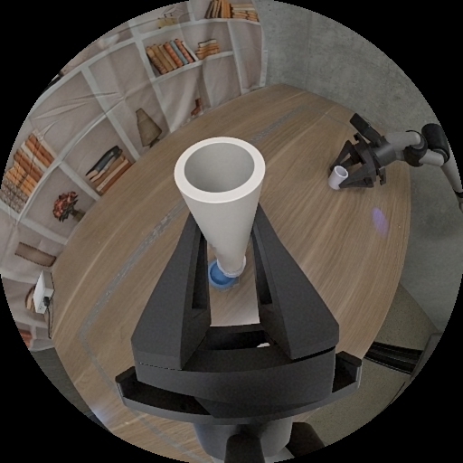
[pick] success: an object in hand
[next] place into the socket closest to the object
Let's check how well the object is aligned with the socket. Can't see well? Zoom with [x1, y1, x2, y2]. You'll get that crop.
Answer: [190, 220, 290, 320]
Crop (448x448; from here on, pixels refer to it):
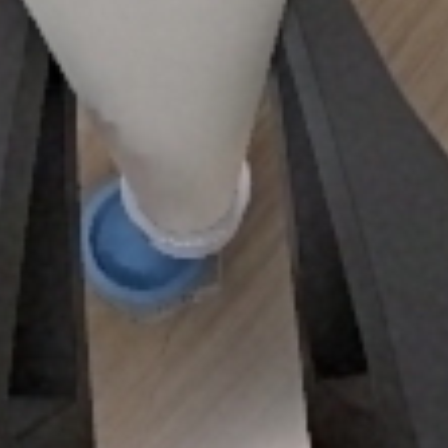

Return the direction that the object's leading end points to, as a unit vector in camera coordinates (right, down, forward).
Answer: [0.02, 0.35, 0.94]

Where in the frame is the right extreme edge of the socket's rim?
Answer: (196, 236)

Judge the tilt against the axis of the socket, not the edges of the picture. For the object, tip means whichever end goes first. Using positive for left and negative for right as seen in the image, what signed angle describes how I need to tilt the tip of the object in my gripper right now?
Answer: -4°

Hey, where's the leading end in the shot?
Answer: (188, 205)

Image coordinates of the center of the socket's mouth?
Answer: (142, 236)

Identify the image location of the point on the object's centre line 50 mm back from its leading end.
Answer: (184, 176)

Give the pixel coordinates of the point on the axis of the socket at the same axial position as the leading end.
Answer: (140, 235)

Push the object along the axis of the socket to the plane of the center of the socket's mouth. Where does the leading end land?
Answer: (189, 207)

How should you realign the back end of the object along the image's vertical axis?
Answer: Tilt it up

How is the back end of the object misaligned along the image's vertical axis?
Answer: Tilted down

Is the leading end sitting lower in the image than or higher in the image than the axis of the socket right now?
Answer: higher
